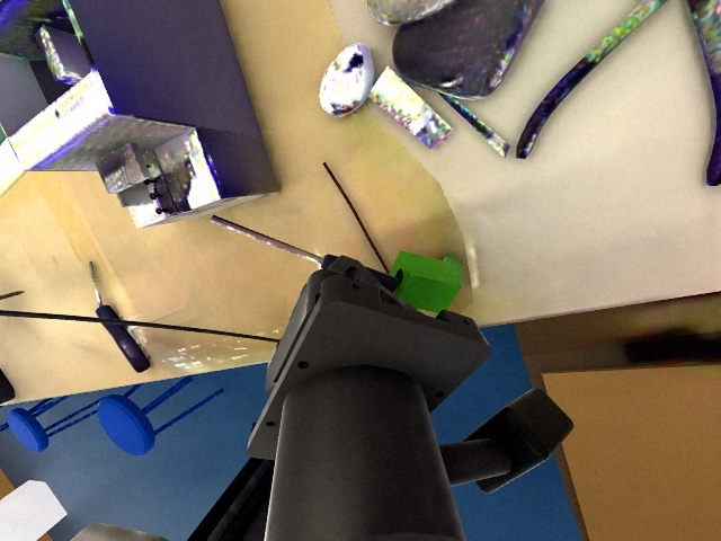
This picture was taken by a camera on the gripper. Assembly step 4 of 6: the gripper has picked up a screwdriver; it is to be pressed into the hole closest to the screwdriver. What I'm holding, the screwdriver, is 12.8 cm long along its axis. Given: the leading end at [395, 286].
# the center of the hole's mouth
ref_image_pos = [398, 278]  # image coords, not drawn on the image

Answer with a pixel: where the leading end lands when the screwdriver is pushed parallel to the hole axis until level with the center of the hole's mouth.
[397, 286]

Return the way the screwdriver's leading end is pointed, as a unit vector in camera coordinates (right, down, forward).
[0.91, 0.33, 0.27]

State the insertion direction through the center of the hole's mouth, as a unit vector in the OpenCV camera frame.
[0.94, 0.21, 0.26]

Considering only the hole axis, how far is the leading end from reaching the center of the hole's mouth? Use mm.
1.6 mm

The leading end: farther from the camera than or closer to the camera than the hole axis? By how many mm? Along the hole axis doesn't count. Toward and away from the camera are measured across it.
Closer, 0.5 mm

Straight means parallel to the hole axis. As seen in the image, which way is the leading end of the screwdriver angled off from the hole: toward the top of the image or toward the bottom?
bottom

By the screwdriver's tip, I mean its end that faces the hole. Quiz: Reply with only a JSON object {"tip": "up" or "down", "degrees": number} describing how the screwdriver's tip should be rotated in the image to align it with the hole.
{"tip": "up", "degrees": 7}

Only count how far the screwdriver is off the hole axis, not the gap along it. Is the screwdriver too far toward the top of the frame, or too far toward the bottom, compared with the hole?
Too far toward the bottom

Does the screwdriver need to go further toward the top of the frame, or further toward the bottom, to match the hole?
Further toward the top
